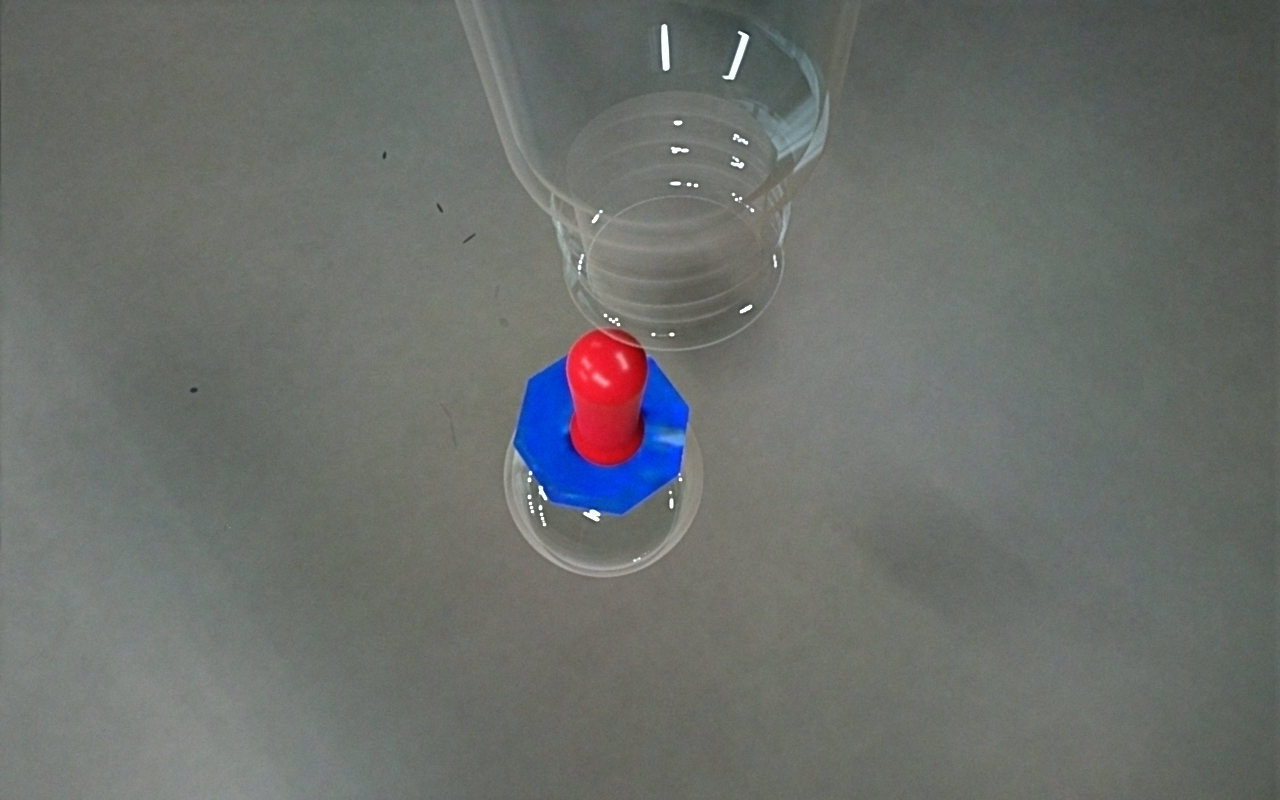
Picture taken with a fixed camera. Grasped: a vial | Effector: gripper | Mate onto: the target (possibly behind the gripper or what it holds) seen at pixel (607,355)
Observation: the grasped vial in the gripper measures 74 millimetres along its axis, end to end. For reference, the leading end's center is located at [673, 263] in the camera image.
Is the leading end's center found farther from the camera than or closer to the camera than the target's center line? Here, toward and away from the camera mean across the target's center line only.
farther
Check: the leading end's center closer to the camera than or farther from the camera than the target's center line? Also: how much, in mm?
farther, 0.8 mm
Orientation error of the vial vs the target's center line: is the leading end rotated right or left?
right
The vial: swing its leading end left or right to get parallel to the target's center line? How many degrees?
left, 8°
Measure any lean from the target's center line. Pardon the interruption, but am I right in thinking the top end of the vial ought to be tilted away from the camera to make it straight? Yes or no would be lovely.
No
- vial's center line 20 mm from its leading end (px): [664, 97]
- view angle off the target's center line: 22°
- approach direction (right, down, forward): [-0.05, 0.30, 0.95]
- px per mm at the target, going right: 6.8
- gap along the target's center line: 26.7 mm
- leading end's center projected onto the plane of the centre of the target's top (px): [655, 355]
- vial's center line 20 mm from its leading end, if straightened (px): [699, 132]
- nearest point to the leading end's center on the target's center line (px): [607, 263]
